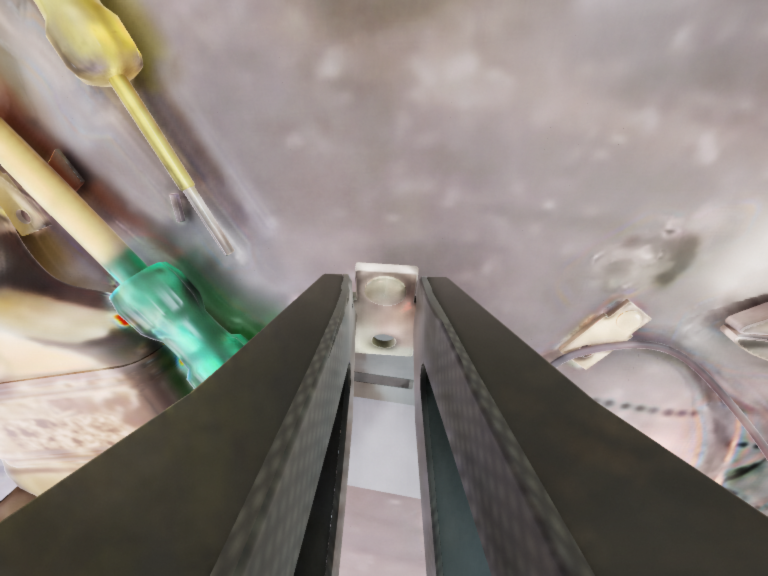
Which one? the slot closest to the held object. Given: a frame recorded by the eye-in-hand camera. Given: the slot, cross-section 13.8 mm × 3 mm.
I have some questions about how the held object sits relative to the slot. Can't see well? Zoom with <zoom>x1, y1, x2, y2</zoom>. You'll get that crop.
<zoom>280, 160, 540, 420</zoom>
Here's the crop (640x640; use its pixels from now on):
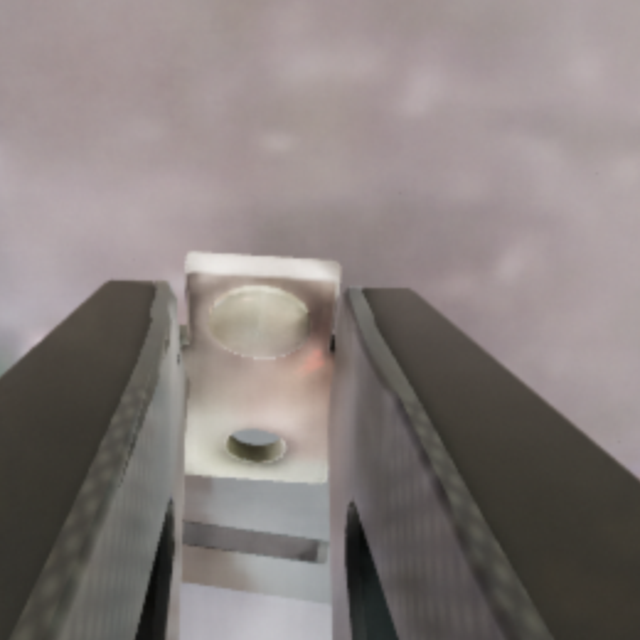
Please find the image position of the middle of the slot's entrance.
(246, 541)
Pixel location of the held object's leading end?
(254, 471)
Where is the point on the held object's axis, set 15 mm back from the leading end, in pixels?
(258, 366)
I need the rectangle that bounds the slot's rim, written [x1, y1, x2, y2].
[171, 521, 319, 562]
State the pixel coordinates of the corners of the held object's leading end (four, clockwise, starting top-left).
(184, 458), (325, 468), (325, 485), (182, 475)
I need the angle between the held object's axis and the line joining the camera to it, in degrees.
31
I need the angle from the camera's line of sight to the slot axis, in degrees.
49
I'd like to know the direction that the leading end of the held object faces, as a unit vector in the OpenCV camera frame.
[-0.02, 0.67, 0.75]
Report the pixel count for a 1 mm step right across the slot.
10.5
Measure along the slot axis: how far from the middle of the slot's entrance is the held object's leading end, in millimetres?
9.6 mm
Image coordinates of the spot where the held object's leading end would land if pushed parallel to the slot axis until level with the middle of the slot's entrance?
(251, 555)
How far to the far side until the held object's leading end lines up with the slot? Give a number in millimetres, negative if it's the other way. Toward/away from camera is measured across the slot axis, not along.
2.0
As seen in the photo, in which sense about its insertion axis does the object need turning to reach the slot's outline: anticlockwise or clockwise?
clockwise
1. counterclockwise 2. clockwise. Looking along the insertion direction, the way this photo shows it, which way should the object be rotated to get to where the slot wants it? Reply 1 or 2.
2
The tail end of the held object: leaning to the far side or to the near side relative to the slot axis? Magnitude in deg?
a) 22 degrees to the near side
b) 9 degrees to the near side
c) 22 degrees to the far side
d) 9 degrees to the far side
a
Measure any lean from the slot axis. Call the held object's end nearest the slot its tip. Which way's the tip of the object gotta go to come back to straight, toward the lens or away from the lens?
Toward
